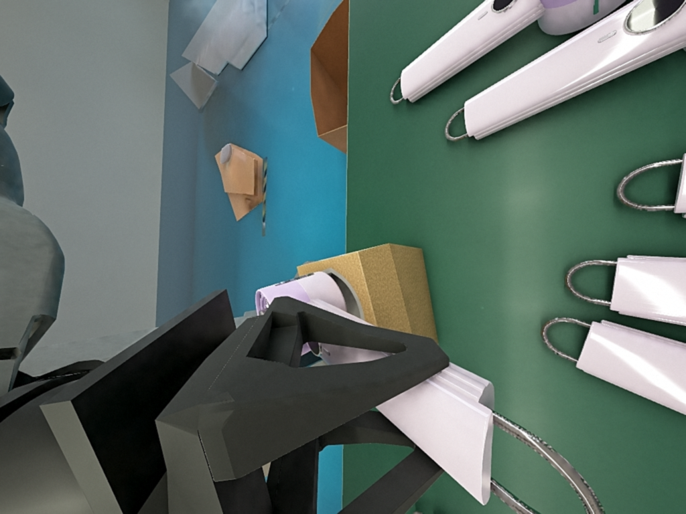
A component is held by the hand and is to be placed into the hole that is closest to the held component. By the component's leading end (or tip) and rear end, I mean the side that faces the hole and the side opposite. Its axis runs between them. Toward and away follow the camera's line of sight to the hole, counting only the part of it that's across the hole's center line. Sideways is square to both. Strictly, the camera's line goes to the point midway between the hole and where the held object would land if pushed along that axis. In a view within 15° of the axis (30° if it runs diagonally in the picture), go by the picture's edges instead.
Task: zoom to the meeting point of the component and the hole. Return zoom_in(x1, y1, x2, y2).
zoom_in(250, 240, 410, 400)
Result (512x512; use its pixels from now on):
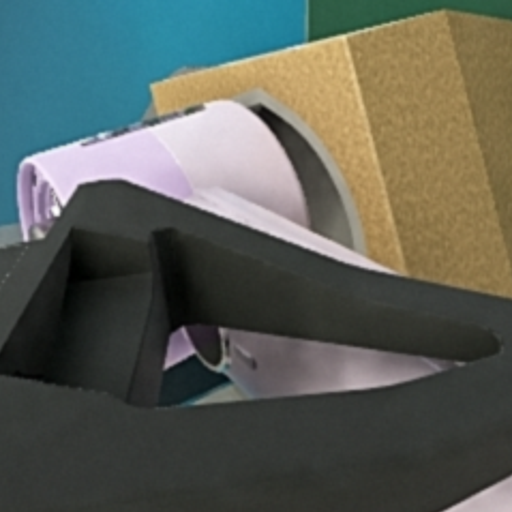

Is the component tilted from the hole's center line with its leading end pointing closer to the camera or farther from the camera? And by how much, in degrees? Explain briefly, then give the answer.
Leading end at (249, 198)
10 mm back along its center line: (221, 209)
If it were straight, that would be at (222, 209)
The difference has a component of 0.6 px farther from the camera
At about 1.58 px/mm, that's 0.6 / 1.58 = 0.4 mm
Its rear end leans asin(0.4 / 10) = 2° that way, so its leading end points closer to the camera
So: Closer, 2°
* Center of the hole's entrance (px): (275, 216)
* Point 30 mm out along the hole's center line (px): (190, 255)
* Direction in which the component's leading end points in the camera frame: [0.78, -0.22, 0.58]
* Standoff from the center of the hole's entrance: 4.4 mm
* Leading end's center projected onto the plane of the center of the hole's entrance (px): (260, 193)
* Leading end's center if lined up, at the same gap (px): (263, 221)
